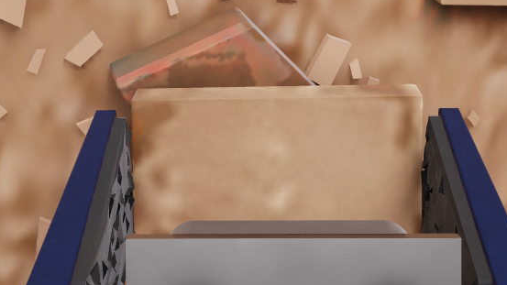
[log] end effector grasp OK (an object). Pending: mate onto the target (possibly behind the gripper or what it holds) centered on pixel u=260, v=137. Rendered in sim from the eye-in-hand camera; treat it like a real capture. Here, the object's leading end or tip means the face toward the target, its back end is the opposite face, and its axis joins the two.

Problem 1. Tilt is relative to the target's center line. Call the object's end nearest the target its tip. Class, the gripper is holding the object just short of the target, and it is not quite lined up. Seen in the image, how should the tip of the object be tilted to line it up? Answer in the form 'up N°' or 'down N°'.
up 7.2°
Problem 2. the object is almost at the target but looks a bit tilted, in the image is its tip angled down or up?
its tip is angled down.
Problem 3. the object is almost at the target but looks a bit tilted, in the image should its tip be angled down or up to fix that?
its tip should be angled up.
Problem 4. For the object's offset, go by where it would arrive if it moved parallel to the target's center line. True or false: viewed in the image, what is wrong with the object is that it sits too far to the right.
False
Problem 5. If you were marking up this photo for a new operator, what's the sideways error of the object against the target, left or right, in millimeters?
Left, 0.7 mm
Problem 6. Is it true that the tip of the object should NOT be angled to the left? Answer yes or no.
no
